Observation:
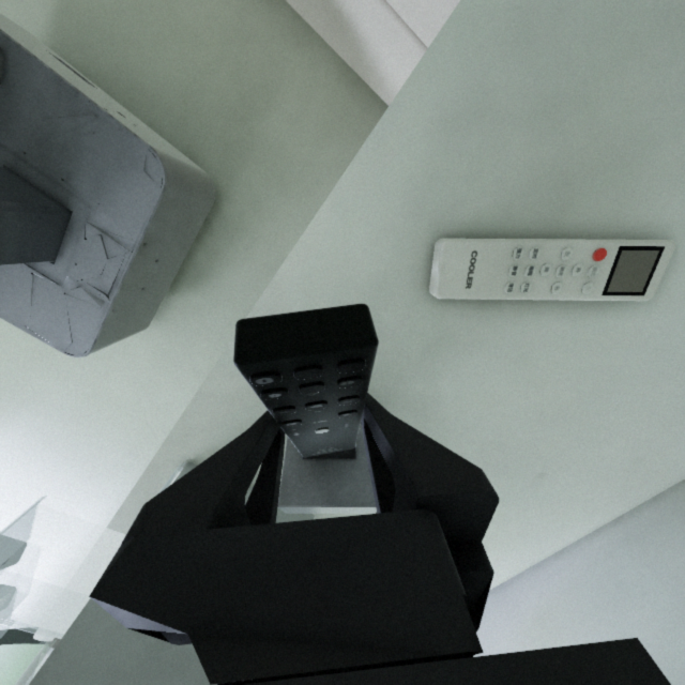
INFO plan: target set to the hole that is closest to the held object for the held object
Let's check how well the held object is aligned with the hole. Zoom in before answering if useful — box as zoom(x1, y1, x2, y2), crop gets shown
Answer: zoom(210, 290, 410, 490)
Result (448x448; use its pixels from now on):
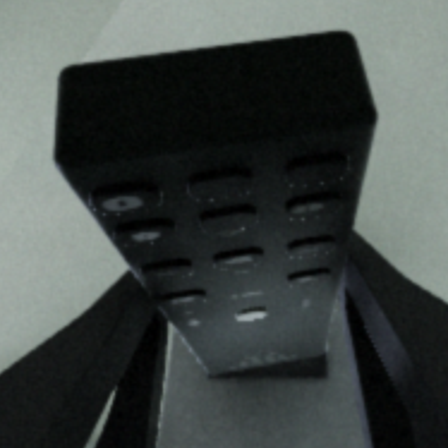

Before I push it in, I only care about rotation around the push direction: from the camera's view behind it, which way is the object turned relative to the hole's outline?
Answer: Counterclockwise

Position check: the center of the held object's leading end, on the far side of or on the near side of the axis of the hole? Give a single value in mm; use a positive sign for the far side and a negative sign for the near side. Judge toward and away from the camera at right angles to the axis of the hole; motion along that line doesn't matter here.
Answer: -0.3

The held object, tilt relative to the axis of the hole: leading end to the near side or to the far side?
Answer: Far side

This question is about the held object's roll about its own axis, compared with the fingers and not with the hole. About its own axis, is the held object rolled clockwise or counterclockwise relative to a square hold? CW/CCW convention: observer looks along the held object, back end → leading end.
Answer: Counterclockwise

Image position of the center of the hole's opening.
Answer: x=265, y=350

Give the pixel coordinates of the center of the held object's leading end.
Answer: x=264, y=342

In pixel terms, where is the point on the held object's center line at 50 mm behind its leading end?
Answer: x=256, y=304

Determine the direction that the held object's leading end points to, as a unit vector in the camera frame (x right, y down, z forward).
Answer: [-0.01, 0.53, 0.85]

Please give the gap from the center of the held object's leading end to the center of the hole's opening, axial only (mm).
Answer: 9.0 mm

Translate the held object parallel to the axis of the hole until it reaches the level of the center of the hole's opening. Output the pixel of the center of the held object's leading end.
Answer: x=265, y=351

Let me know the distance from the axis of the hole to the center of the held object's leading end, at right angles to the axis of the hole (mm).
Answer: 0.3 mm
